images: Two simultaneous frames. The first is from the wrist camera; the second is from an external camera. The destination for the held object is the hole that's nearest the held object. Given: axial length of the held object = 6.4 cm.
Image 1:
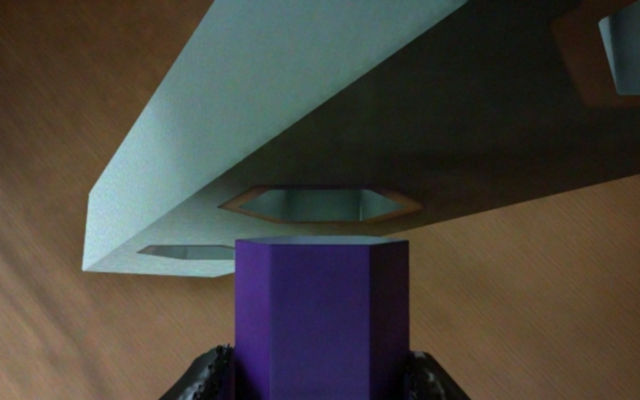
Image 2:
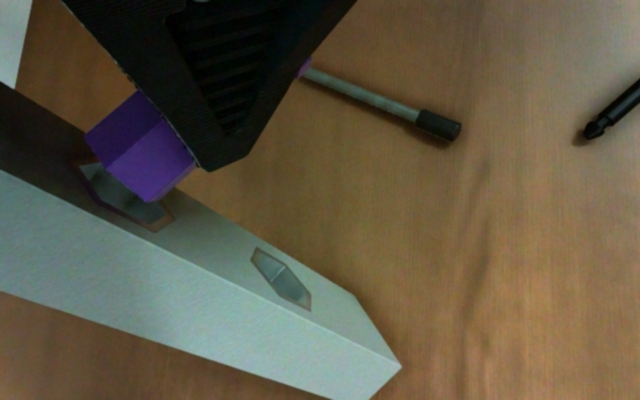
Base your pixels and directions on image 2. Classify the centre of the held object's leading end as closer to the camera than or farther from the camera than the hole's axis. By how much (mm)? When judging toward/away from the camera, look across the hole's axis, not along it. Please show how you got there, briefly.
Image 2: leading end at (123, 170), hole at (125, 191)
Image 1: leading end at (321, 239), hole at (321, 207)
Let g be the gap along the axis, d the offset away from image 2's camera, and s the offset to the right in image 2
s ≈ -4.5 mm
In image 2 it looks 4.5 mm out along the axis: 0.93 g + 0.38 d + 0.01 s = 4.5
In image 1 it looks 0.0 mm across the axis (right is positive): 0.71 d - 0.7 s = 0.0
Solving: g = 6.7 mm, d = -4.4 mm
=> closer, 4.4 mm
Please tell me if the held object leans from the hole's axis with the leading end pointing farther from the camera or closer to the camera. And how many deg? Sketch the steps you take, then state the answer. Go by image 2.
If it were straight, the held object would be seen about 70° from end-on
It's seen about 78° from end-on
Its tail end leans 78 - 70 = 8° farther from the camera, so its leading end points closer to the camera
=> closer, 8°
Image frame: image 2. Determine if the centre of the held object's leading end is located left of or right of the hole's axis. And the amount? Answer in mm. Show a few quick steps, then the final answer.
Leading end at (123, 170), hole at (125, 191)
Gap along the axis ≈ 6.7 mm
Pushed straight in, it lands at (109, 187)
Its miss has a component of 15.9 px left
Scale that way ≈ 3.51 px/mm
Offset = 15.9 / 3.51 = 4.5 mm
=> left, 4.5 mm
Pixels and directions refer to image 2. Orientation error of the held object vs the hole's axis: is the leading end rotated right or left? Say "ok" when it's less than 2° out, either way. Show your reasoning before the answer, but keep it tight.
Leading end at (123, 170)
10 mm back along its center line: (148, 148)
If it were straight, that would be at (144, 145)
The difference has a component of 5.3 px right
At about 3.63 px/mm, that's 5.3 / 3.63 = 1.5 mm
Its tail end leans asin(1.5 / 10) = 9° that way, so its leading end points left
=> left
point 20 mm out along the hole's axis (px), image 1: (321, 322)
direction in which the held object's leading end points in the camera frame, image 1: [0.00, -1.00, 0.01]
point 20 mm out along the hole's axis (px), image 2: (166, 144)
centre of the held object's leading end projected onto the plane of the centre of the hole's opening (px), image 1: (321, 199)
